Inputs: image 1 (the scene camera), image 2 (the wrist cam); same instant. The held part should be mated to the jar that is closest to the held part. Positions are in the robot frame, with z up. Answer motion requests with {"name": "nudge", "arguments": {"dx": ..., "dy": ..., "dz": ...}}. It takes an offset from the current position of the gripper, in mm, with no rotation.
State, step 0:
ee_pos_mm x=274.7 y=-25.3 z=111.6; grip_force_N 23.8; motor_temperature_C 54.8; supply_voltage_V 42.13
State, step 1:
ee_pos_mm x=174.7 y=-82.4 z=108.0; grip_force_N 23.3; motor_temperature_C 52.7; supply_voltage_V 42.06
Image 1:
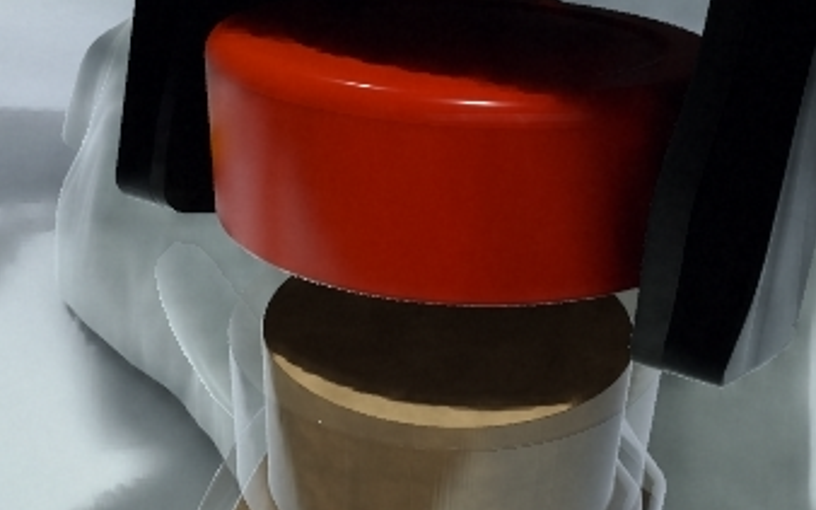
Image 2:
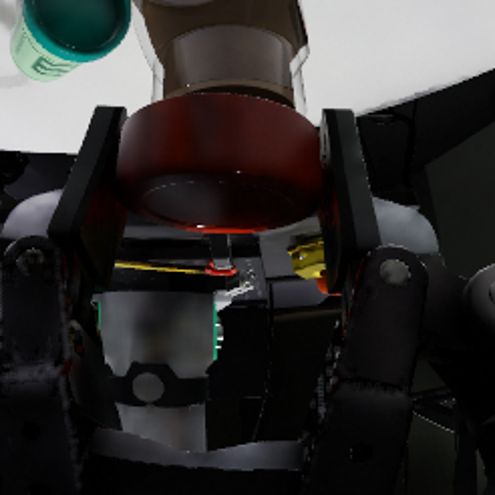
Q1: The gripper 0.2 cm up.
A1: {"name": "nudge", "arguments": {"dx": 0.0, "dy": 0.0, "dz": 2.0}}

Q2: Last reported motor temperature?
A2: 52.7 C

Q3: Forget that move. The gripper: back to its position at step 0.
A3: {"name": "nudge", "arguments": {"dx": 100.0, "dy": 57.1, "dz": 3.6}}
